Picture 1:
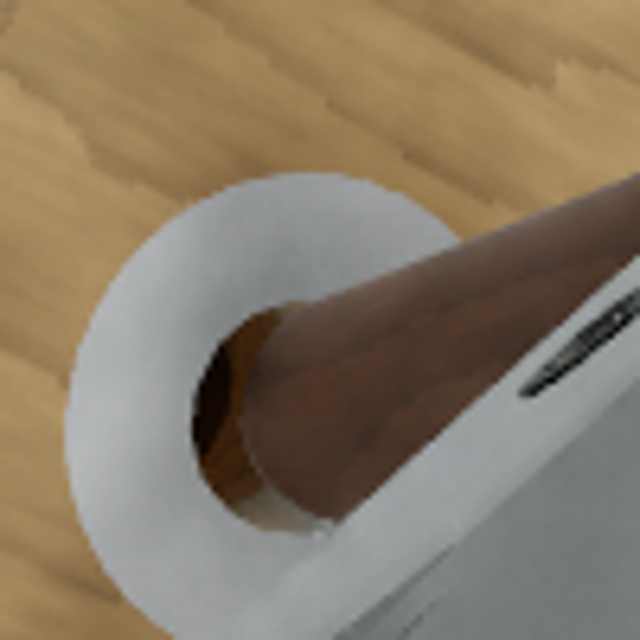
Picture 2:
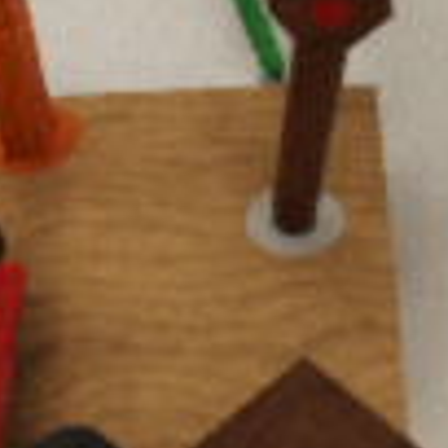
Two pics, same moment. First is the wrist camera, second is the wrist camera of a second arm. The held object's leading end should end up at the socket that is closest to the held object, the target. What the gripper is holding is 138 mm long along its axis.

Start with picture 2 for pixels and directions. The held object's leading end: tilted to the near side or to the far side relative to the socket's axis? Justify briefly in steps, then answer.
Leading end at (293, 214)
50 mm back along its center line: (315, 77)
If it were straight, that would be at (291, 49)
The difference has a component of 24.2 px to the near side
At about 2.92 px/mm, that's 24.2 / 2.92 = 8.3 mm
Its rear end leans asin(8.3 / 50) = 10° that way, so its leading end points to the far side
Final answer: Far side

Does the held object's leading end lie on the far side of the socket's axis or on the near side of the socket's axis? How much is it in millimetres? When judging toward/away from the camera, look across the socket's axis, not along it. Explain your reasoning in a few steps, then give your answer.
Picture 2: leading end at (293, 214), socket at (294, 219)
Picture 1: leading end at (323, 419), socket at (301, 417)
Let g be the gap along the axis, d the offset away from picture 2's camera, and s the offset to the right in picture 2
s ≈ -0.3 mm
In picture 2 it looks 1.1 mm out along the axis: 0.7 g + 0.72 d = 1.1
In picture 1 it looks -0.1 mm across the axis (down is positive): 0.95 d - 0.3 s = -0.1
Solving: g = 1.8 mm, d = -0.2 mm
Final answer: 0.2 mm to the near side

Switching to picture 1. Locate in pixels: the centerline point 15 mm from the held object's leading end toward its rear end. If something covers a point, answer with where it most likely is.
(446, 377)

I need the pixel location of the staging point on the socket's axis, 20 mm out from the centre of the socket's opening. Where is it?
(469, 447)

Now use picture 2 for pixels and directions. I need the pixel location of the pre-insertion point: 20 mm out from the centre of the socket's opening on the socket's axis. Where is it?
(294, 159)

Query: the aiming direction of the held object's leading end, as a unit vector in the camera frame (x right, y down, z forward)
[-0.11, 0.35, 0.93]

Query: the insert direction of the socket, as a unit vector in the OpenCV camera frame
[-0.01, 0.50, 0.86]

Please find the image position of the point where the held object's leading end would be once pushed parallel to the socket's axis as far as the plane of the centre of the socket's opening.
(293, 220)

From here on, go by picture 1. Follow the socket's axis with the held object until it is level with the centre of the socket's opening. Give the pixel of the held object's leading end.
(308, 416)

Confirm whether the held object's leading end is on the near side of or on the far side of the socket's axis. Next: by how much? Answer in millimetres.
0.4 mm to the far side
